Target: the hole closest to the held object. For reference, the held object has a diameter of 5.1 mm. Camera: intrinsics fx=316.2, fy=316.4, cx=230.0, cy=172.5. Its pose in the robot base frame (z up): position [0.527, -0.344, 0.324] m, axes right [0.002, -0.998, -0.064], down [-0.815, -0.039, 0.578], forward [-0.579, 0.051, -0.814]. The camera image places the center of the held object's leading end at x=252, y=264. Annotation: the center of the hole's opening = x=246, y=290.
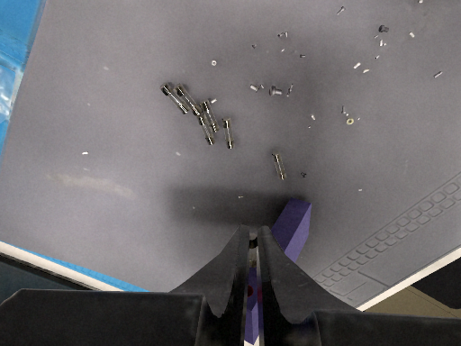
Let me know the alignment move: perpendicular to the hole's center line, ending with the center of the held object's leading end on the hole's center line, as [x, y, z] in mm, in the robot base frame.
[-0.3, 3.6, 5.4]

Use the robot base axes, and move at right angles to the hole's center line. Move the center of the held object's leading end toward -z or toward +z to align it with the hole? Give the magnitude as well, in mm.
+z, 5 mm

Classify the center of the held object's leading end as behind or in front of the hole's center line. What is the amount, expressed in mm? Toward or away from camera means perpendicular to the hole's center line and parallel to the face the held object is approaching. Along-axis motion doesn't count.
Behind, 5 mm

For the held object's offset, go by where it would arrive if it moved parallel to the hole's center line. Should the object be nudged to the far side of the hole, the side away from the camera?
No

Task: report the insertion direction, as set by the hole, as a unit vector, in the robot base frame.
[-1.00, -0.07, 0.00]

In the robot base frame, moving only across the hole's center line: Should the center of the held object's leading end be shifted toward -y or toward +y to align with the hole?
+y

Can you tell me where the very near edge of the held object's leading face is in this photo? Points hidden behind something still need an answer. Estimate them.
x=252, y=268

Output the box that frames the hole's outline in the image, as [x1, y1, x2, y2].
[239, 285, 252, 296]

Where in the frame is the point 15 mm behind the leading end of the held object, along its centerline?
x=251, y=243

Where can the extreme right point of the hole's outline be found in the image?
x=252, y=290

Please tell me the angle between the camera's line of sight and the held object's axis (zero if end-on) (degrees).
38°

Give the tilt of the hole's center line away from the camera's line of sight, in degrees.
34°

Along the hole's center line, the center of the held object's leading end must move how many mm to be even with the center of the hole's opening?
14 mm

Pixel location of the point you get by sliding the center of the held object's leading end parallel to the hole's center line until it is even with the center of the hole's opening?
x=253, y=281

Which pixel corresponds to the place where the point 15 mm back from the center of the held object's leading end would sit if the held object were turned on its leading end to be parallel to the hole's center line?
x=251, y=243

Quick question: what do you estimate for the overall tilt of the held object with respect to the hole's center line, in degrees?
0°
